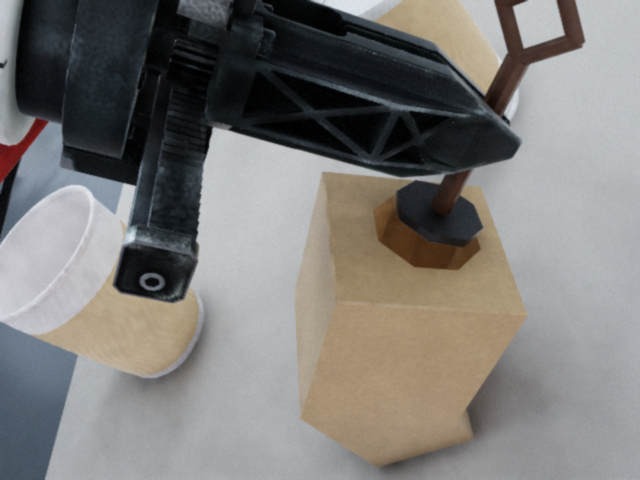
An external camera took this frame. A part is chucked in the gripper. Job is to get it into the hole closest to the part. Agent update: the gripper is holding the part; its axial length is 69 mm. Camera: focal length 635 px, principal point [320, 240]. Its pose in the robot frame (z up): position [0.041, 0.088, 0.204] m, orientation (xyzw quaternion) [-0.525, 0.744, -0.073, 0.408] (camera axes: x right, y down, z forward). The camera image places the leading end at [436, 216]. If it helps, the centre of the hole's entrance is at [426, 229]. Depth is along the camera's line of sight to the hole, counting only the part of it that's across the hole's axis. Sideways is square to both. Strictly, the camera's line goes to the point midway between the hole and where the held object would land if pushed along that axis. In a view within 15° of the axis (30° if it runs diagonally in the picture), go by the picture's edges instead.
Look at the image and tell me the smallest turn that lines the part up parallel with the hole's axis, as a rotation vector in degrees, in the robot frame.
[-7, -3, -3]
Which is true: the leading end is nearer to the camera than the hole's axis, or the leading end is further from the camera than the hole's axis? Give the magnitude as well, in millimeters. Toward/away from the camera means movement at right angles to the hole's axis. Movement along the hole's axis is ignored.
Further, 1.9 mm
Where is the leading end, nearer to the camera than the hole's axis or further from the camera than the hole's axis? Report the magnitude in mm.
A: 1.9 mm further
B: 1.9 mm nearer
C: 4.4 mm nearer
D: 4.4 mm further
A
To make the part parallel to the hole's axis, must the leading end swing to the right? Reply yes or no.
Yes
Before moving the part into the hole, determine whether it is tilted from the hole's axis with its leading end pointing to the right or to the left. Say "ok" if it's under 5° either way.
ok
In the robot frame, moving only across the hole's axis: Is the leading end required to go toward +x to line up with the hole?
No
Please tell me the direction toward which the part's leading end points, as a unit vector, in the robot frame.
[-0.07, 0.75, -0.65]
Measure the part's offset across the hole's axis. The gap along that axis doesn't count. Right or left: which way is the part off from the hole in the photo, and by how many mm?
Right, 1.1 mm
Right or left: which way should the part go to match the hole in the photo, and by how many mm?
Left, 1.1 mm
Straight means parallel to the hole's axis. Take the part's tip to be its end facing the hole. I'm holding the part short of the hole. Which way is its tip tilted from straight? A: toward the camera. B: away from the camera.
A
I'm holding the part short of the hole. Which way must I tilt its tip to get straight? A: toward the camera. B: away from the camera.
B
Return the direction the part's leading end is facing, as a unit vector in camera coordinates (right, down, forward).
[-0.28, 0.73, 0.63]
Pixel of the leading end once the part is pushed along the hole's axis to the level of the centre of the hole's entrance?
[431, 226]
